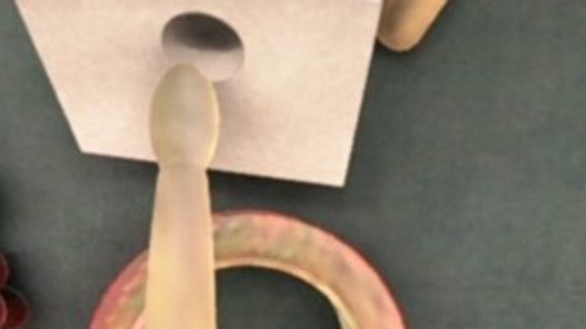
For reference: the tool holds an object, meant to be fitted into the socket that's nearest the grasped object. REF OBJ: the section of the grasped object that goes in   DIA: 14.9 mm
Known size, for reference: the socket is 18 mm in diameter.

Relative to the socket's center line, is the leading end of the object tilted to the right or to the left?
Left
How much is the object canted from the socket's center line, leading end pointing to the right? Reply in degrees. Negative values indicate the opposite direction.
-12
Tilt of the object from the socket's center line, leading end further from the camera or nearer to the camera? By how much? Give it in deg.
14° nearer
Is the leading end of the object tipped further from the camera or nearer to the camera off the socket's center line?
Nearer
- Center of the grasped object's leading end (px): (184, 63)
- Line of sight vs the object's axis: 66°
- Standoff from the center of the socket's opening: 0.0046 m
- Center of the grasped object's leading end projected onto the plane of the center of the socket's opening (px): (189, 44)
